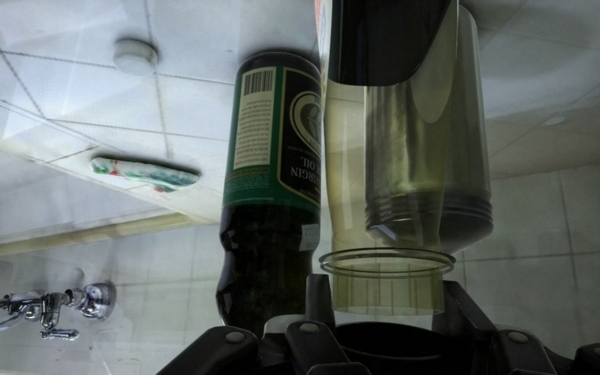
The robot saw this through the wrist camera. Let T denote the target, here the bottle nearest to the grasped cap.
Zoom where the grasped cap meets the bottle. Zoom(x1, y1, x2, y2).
zoom(290, 165, 500, 375)
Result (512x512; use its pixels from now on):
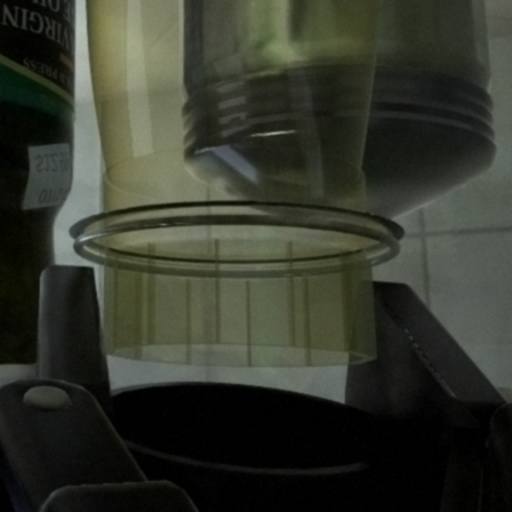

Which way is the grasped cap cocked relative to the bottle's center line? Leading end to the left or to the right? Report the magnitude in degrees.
4° right

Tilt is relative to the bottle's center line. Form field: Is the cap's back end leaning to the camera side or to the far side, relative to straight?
The back end leans 17° to the far side.

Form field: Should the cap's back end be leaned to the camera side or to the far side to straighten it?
The back end should be leaned 17° to the camera side.
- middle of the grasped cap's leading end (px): [239, 420]
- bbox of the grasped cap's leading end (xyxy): [79, 379, 407, 475]
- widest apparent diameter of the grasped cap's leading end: 330 px
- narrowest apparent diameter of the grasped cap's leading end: 89 px
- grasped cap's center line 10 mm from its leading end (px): [235, 500]
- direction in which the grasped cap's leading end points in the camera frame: [0.05, -1.00, 0.03]
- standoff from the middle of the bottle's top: 7.9 mm
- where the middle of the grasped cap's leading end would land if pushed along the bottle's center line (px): [237, 356]
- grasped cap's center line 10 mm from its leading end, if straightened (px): [241, 505]
